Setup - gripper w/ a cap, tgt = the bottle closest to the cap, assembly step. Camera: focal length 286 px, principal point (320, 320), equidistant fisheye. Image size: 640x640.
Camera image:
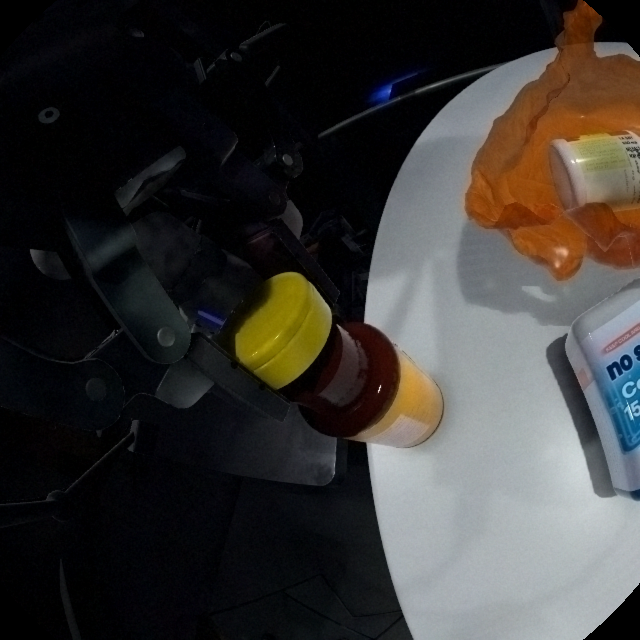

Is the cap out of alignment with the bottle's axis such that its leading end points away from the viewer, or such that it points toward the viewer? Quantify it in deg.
6.8° toward
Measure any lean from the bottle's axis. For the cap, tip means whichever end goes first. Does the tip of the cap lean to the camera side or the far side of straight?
It leans to the camera side, by 6.8°.
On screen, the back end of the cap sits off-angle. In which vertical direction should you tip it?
Down
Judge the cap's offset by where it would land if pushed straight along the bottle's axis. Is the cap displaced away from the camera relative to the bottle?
Yes
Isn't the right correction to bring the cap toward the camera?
Yes
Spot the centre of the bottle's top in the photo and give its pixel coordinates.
(303, 357)
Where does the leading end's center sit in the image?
(283, 341)
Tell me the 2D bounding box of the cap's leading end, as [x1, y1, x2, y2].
[241, 298, 331, 392]
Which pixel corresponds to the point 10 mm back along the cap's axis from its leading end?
(263, 323)
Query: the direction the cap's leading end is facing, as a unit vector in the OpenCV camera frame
[0.56, 0.62, 0.55]
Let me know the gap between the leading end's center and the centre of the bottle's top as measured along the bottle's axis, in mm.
8.0
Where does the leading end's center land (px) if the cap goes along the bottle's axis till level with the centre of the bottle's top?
(298, 350)
